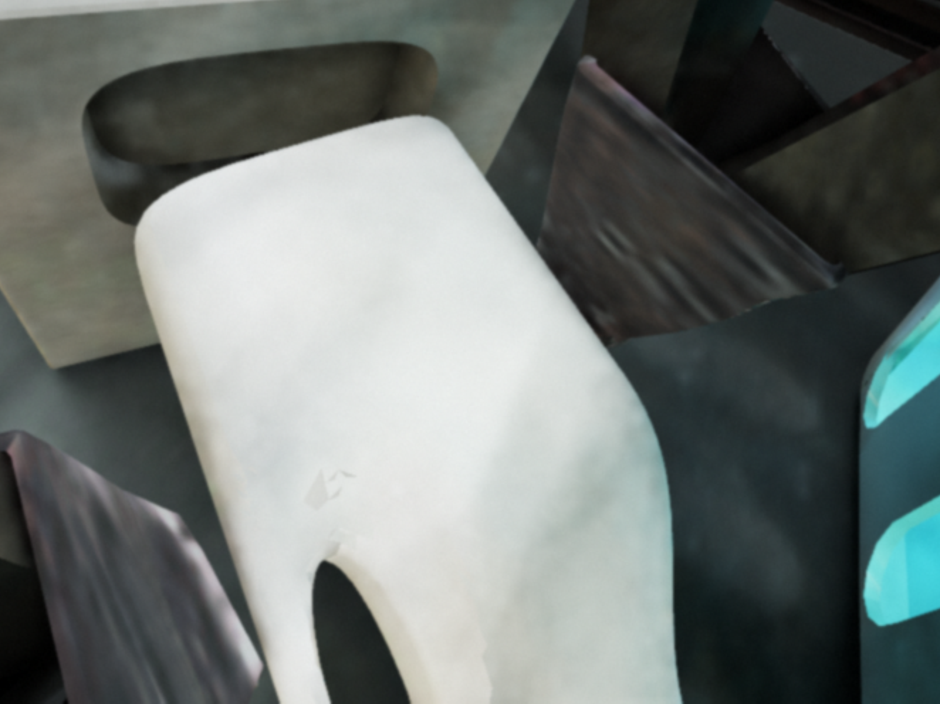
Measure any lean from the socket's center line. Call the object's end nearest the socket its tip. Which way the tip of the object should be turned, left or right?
It should be turned to the right.
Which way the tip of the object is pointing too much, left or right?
It points too much to the left.
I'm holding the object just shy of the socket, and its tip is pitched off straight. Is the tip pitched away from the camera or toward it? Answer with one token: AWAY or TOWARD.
TOWARD
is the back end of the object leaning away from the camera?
yes
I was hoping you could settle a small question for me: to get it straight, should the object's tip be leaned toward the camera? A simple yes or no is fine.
No
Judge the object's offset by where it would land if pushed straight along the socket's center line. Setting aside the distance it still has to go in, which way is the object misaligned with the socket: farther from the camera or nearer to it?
Farther
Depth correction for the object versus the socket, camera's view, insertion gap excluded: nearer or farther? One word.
nearer
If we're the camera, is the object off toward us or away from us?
away from us
